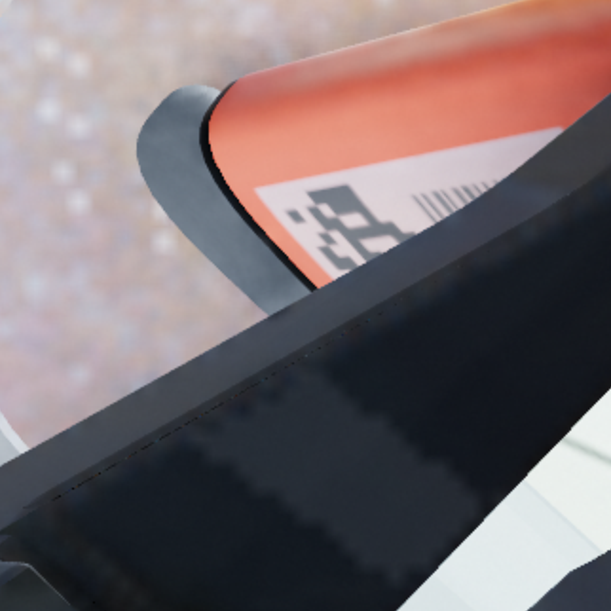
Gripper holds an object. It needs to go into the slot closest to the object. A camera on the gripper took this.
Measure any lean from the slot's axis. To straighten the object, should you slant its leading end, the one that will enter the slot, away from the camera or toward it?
away
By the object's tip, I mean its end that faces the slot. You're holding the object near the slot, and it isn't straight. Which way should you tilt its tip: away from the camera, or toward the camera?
away
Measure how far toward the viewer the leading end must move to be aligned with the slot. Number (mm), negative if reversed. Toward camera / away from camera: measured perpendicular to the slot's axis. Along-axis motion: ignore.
+0.6
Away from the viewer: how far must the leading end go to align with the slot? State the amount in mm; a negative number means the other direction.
-0.6
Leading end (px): (314, 209)
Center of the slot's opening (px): (267, 218)
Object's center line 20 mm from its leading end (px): (477, 179)
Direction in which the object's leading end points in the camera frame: [-0.67, 0.13, 0.73]
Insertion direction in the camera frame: [-0.57, 0.11, 0.81]
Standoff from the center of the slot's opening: 7.2 mm
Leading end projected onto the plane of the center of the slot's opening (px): (273, 217)
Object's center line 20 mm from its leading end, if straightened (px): (446, 184)
